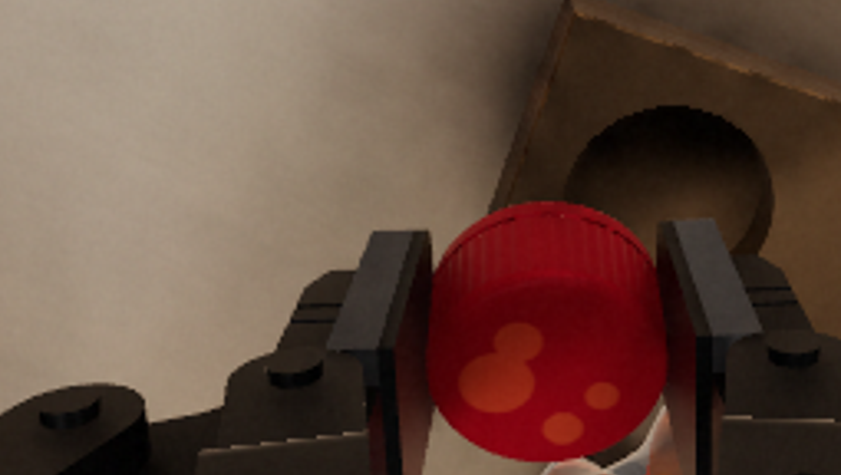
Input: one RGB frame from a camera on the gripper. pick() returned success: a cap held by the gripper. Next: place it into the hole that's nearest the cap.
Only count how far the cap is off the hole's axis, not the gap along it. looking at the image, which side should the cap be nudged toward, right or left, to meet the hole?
right

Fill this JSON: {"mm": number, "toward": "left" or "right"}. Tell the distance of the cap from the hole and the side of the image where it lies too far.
{"mm": 19.5, "toward": "left"}

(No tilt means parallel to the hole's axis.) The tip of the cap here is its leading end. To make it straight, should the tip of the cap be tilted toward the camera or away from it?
The tip should be tilted 10° away from the camera.

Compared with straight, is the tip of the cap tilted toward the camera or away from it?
The tip is tilted 10° toward the camera.

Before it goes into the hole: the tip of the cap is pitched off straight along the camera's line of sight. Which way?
Toward the lens

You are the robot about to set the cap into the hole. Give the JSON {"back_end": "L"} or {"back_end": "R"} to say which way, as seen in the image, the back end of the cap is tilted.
{"back_end": "L"}

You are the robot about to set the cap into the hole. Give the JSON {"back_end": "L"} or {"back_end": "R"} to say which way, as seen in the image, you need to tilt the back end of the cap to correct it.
{"back_end": "R"}
